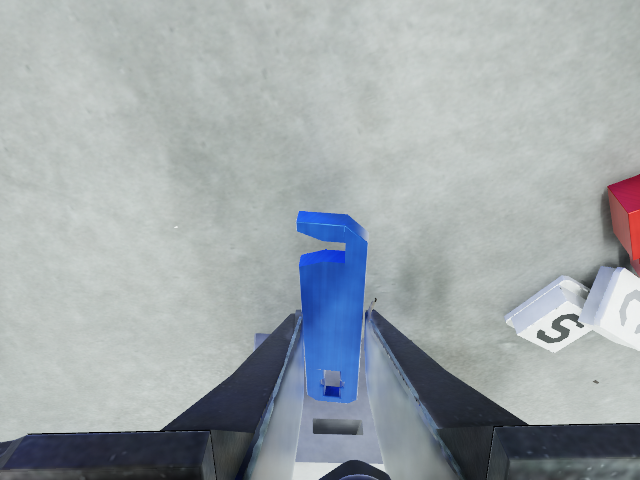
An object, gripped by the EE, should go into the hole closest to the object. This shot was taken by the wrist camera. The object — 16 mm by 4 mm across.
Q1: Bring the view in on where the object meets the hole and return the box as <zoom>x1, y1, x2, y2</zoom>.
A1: <zoom>220, 280, 410, 470</zoom>
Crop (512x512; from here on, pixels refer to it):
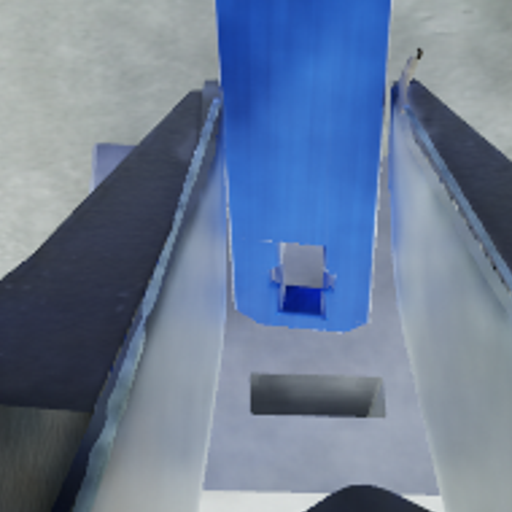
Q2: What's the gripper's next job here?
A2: Swing the object's tail end 6° right and 3° to the far side, pivoting on its leading end. Roll it 9° counterclockwise, as seen from its tail end. Move the object 4.2 mm right and 1.1 mm to the far side. Then push it straight in.
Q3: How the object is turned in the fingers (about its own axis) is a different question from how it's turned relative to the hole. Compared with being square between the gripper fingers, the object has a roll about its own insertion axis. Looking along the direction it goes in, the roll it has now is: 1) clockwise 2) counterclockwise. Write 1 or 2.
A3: 1
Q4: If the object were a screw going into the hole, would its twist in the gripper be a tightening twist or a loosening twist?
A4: It would be a tightening twist of 8 degrees.
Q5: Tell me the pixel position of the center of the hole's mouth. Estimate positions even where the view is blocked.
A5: (317,395)
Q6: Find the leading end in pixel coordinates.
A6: (303,314)
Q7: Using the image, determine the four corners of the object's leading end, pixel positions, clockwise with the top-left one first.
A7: (251,294), (358,305), (355,335), (247,324)
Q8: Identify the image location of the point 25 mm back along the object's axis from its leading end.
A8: (303,197)
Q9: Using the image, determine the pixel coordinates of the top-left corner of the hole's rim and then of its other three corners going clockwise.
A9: (249,372), (382,376), (386,418), (250,414)
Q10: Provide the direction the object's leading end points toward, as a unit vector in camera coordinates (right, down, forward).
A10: [0.02, 0.72, 0.69]
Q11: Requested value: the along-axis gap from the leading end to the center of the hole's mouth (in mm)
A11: 19.4
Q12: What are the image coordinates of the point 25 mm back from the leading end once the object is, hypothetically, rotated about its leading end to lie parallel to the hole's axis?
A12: (331,191)
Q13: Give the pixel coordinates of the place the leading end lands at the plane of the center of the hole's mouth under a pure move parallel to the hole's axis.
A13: (284,394)
